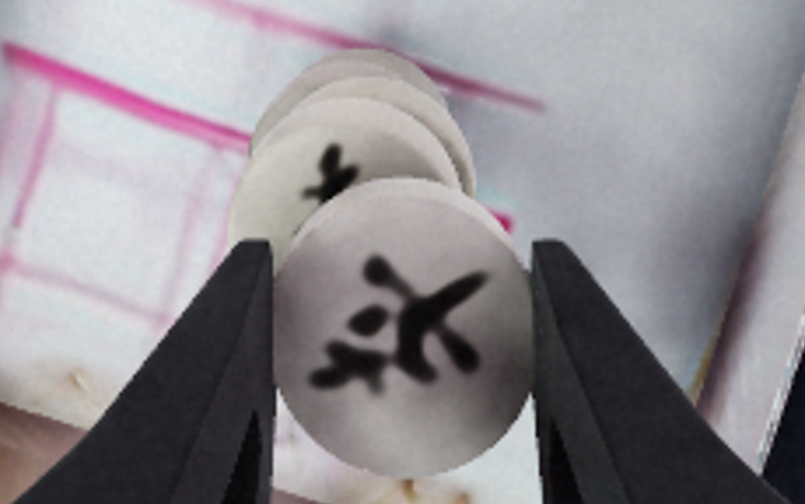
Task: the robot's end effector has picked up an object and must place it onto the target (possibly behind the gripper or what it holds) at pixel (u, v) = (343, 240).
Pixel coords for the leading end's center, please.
(403, 303)

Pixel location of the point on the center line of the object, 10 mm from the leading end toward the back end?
(402, 335)

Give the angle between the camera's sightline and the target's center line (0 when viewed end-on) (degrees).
24°

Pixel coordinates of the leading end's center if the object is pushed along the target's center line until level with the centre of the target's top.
(405, 278)

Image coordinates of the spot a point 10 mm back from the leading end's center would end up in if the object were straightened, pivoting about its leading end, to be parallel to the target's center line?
(398, 354)

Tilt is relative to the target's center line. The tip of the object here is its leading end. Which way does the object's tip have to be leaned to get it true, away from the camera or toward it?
Toward

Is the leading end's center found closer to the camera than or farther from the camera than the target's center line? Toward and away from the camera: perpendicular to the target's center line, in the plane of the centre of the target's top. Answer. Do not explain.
farther

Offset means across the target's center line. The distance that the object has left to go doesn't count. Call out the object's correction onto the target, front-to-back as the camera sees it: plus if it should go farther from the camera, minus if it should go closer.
-3 mm

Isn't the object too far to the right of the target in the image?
Yes

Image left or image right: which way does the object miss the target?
Image right
